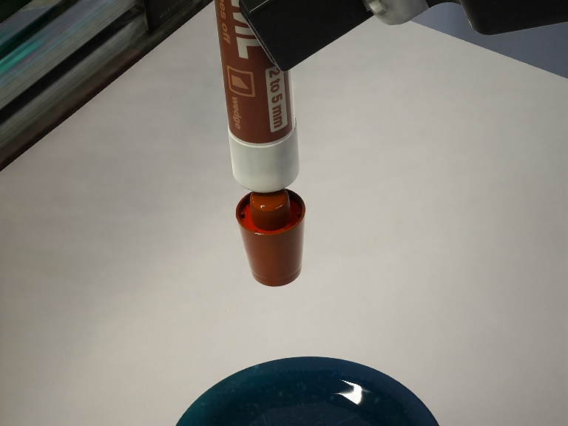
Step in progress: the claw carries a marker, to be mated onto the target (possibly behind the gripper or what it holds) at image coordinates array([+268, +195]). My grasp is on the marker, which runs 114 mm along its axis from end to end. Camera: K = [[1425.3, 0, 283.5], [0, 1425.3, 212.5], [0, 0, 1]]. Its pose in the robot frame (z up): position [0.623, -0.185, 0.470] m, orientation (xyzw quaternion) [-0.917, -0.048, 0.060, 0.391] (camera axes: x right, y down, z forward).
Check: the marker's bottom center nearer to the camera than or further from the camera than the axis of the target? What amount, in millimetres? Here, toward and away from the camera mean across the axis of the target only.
Further, 8 mm
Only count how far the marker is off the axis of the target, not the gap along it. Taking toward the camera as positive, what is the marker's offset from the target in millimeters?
-8 mm
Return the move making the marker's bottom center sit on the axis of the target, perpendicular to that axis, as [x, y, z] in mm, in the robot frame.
[1.7, -8.3, 0.0]
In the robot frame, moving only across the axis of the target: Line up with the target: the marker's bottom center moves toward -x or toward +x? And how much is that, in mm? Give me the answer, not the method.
+x, 2 mm
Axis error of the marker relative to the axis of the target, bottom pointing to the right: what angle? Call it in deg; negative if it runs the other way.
-0.6
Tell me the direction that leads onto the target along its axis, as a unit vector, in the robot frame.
[0.00, 0.00, -1.00]
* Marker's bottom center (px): (266, 170)
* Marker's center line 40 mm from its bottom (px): (255, 52)
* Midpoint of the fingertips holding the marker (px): (244, 16)
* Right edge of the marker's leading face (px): (299, 166)
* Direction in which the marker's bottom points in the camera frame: [0.06, 0.72, 0.70]
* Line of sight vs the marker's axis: 47.7°
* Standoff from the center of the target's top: 1 mm
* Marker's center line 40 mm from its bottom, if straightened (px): (253, 51)
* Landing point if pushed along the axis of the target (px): (266, 174)
